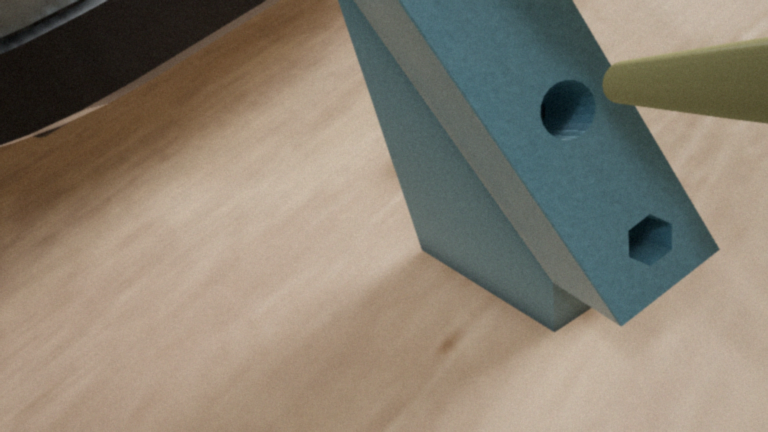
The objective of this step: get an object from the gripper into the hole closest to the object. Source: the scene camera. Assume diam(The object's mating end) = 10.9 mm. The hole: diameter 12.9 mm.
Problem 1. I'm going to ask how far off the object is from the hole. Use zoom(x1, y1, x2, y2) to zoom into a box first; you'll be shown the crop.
zoom(420, 0, 750, 330)
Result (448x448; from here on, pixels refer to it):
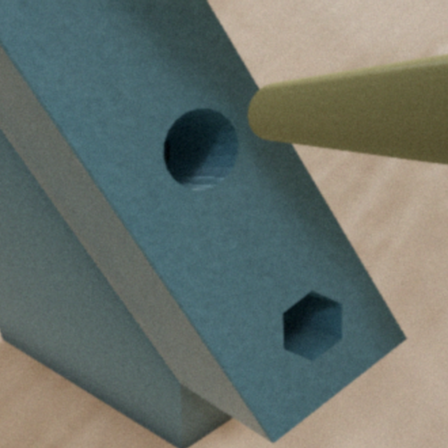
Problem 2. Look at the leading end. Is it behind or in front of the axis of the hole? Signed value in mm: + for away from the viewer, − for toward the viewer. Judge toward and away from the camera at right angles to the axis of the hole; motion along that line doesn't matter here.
8.7
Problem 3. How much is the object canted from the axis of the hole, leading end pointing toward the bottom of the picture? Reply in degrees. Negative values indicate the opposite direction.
-4.0
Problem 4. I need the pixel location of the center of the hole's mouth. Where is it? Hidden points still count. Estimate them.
[201, 149]
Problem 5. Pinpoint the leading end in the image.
[273, 111]
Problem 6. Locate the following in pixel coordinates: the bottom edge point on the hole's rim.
[202, 189]
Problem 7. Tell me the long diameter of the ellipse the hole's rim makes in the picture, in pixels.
82
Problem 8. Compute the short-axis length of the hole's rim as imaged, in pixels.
73
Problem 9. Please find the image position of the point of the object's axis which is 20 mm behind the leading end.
[369, 110]
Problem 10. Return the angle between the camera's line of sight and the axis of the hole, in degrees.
28.1
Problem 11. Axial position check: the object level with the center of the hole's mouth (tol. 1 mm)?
no
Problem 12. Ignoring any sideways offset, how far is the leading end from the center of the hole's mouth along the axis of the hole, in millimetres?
6.1 mm
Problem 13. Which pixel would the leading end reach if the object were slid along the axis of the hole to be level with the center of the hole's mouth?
[250, 114]
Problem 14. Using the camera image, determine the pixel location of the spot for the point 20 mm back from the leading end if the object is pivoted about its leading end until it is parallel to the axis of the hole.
[369, 99]
